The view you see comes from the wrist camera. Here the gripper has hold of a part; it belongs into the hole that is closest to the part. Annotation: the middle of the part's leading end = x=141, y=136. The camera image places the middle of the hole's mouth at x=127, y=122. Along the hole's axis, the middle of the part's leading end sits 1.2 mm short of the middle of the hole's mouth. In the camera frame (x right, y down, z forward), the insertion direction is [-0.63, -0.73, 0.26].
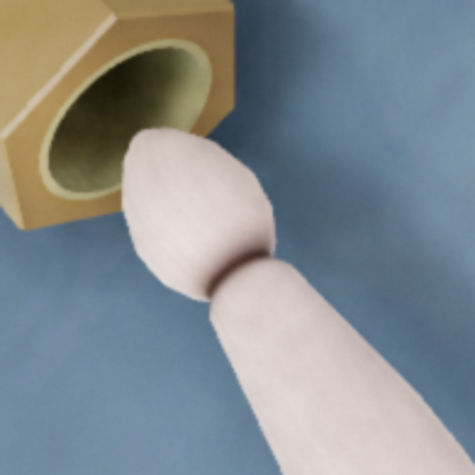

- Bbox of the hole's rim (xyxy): [48, 47, 203, 192]
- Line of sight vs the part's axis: 55.5°
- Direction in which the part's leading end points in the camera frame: [-0.55, -0.77, 0.33]
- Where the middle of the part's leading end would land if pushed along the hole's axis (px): x=133, y=128
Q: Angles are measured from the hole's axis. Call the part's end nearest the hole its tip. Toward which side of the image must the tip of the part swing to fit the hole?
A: Left
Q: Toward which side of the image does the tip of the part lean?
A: Right
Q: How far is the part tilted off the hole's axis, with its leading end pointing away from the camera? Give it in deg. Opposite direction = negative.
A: 4.3
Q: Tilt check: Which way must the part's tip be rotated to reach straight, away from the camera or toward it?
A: The tip must be rotated 4.3° toward the camera.
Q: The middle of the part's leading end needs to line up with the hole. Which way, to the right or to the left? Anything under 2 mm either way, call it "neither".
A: neither
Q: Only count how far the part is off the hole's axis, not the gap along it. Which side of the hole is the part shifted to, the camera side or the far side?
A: The far side, 1.6 mm.
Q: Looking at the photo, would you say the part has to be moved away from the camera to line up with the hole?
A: No
